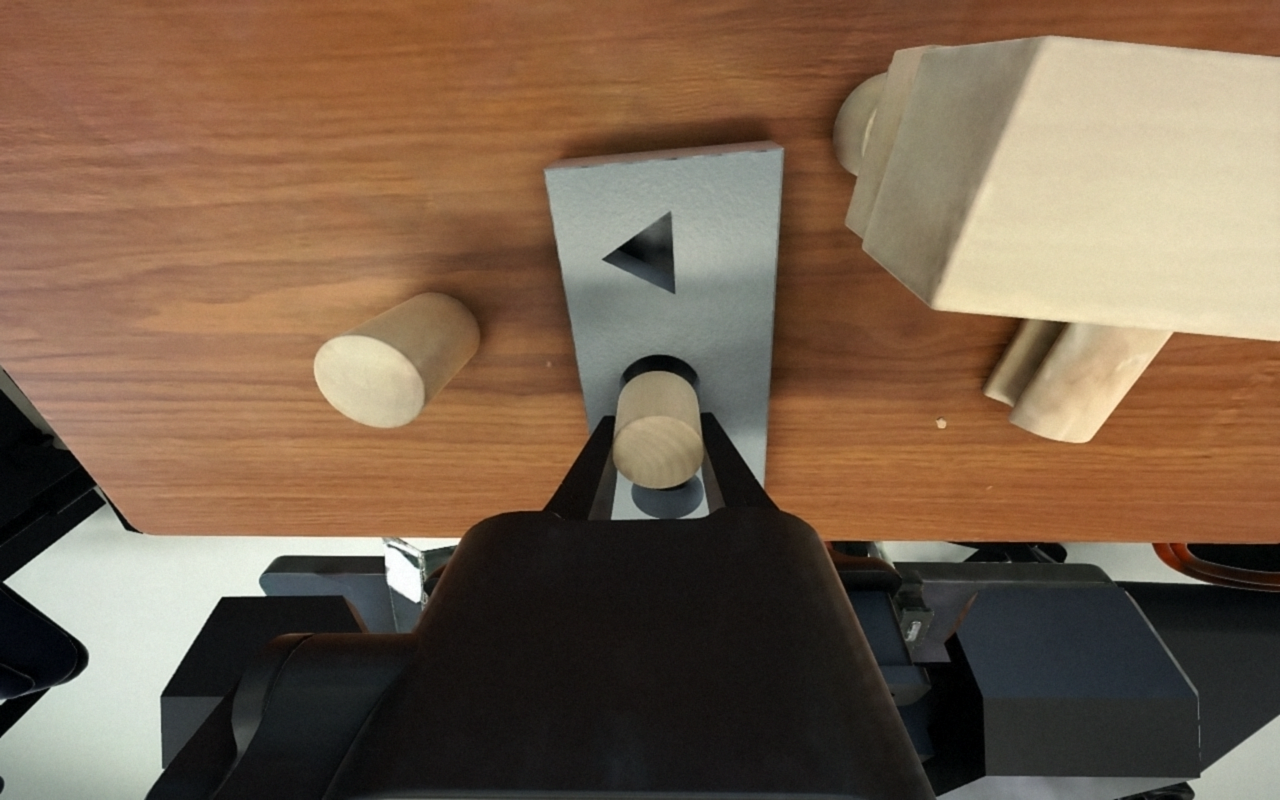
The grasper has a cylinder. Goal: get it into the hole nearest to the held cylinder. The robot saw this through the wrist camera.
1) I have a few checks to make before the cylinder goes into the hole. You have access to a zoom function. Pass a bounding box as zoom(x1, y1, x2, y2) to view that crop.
zoom(580, 320, 750, 490)
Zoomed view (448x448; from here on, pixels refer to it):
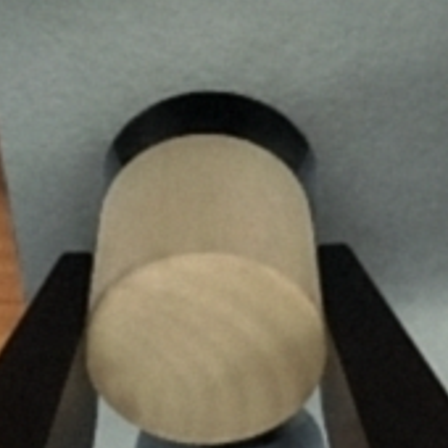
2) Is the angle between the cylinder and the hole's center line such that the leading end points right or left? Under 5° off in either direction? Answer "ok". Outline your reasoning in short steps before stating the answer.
Leading end at (205, 224)
20 mm back along its center line: (205, 309)
If it were straight, that would be at (203, 311)
The difference has a component of 2.1 px right
At about 8.01 px/mm, that's 2.1 / 8.01 = 0.3 mm
Its back end leans asin(0.3 / 20) = 1° that way, so its leading end points left
Answer: ok
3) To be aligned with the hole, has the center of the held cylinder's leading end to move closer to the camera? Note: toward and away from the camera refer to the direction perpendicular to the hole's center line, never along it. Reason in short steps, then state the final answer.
Leading end at (205, 224), hole at (209, 188)
Gap along the axis ≈ 5.1 mm
Pushed straight in, it lands at (205, 204)
Its miss has a component of 15.3 px farther from the camera
Scale that way ≈ 6.05 px/mm
Offset = 15.3 / 6.05 = 2.5 mm
Answer: Yes
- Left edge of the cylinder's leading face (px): (100, 222)
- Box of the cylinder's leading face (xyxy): [101, 132, 309, 307]
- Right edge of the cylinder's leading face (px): (310, 225)
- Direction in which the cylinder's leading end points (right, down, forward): [0.03, -0.53, 0.85]
